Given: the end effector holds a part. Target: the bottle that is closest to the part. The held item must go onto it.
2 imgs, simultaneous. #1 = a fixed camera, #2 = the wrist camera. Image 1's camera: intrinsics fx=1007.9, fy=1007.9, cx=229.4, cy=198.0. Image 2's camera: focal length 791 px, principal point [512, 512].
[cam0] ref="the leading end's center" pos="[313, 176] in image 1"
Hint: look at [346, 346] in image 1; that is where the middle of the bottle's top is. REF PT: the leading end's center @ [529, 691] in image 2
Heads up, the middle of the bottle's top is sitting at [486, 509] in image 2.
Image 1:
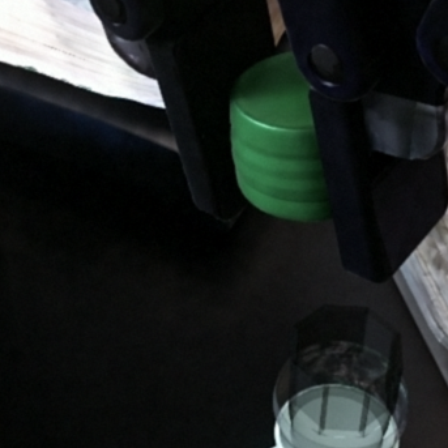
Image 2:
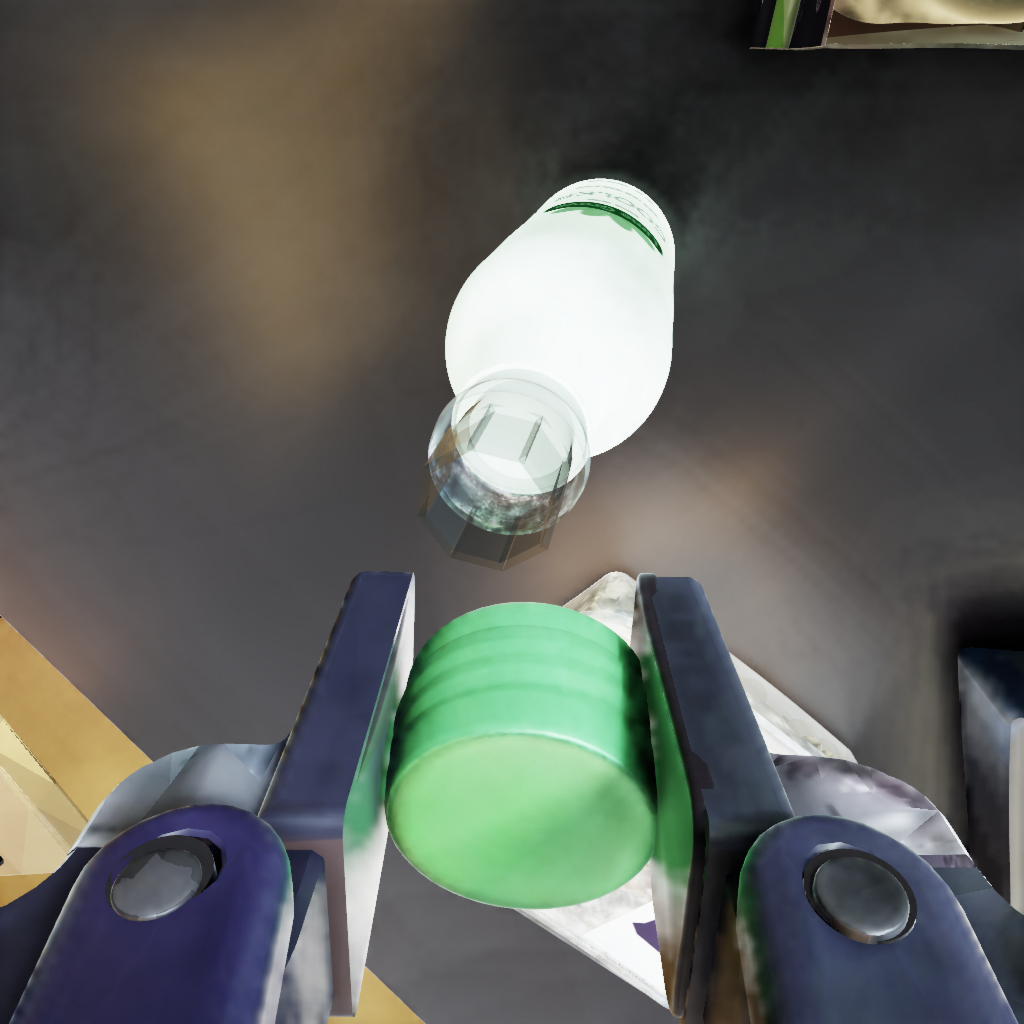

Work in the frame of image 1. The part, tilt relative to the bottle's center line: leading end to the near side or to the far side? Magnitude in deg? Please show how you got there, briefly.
Leading end at [313, 176]
10 mm back along its center line: [310, 126]
If it were straight, that would be at [316, 129]
The difference has a component of 2.6 px to the far side
At about 3.87 px/mm, that's 2.6 / 3.87 = 0.7 mm
Its tail end leans asin(0.7 / 10) = 4° that way, so its leading end points to the near side
So: 4° to the near side
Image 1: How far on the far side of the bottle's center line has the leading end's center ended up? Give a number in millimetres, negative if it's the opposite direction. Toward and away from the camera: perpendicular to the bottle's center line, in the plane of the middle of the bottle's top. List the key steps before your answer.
Image 1: leading end at [313, 176], bottle at [346, 346]
Image 2: leading end at [529, 691], bottle at [486, 509]
Let g be the gap along the axis, d the offset away from image 1's camera, and s the offset to the right in image 1
s ≈ -8.4 mm
In image 1 it looks 27.0 mm out along the axis: 0.64 g + 0.77 d + 0.03 s = 27.0
In image 2 it looks 12.2 mm across the axis (right is positive): 0.8 d - 0.6 s = 12.2
Solving: g = 31.8 mm, d = 9.0 mm
So: 9.0
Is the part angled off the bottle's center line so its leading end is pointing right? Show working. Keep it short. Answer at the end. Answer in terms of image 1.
Leading end at [313, 176]
10 mm back along its center line: [310, 126]
If it were straight, that would be at [316, 129]
The difference has a component of 6.9 px left
At about 6.26 px/mm, that's 6.9 / 6.26 = 1.1 mm
Its tail end leans asin(1.1 / 10) = 6° that way, so its leading end points right
So: yes
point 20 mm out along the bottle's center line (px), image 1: [355, 269]
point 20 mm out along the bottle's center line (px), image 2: [449, 591]
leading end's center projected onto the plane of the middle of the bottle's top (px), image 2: [568, 537]
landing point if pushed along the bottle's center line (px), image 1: [304, 304]
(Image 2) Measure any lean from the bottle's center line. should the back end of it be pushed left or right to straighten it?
left
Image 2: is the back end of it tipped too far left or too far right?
right
